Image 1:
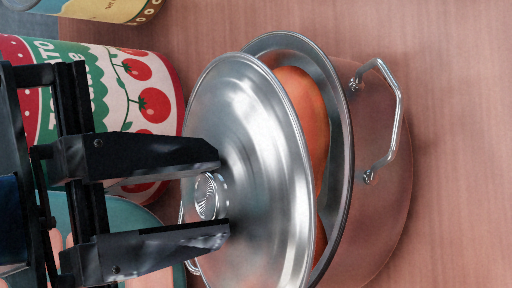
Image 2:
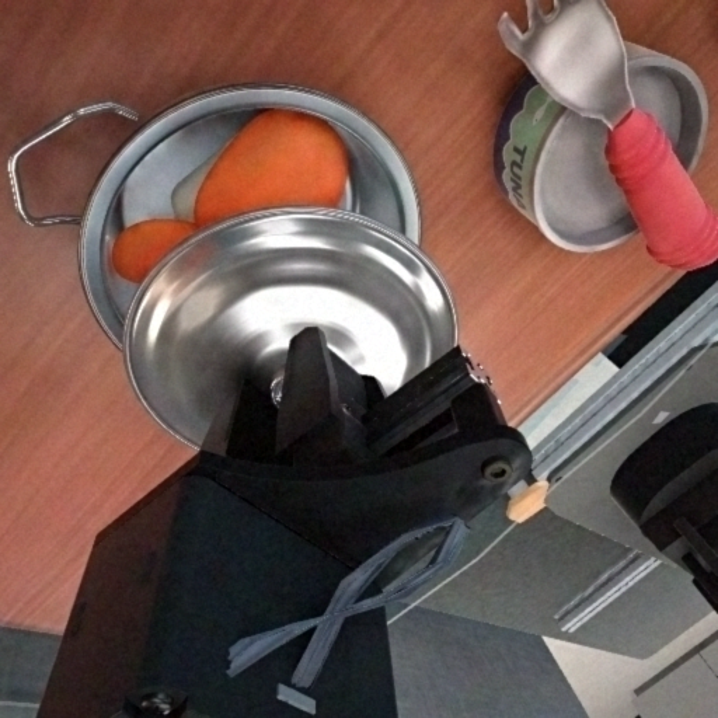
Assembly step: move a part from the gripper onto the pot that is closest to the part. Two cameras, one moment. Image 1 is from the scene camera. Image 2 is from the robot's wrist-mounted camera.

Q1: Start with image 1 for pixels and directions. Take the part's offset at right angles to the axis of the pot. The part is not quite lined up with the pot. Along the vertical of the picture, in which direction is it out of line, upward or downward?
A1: Downward
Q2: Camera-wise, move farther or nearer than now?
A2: Farther
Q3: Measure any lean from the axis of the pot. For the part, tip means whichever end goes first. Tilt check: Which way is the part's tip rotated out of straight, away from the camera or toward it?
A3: The tip is rotated 5° toward the camera.
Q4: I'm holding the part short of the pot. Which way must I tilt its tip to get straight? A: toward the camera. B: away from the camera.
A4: B
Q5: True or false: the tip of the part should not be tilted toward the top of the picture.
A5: True
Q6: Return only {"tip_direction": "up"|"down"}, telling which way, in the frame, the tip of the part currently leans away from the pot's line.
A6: {"tip_direction": "up"}
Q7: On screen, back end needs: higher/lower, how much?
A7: Higher, 10°
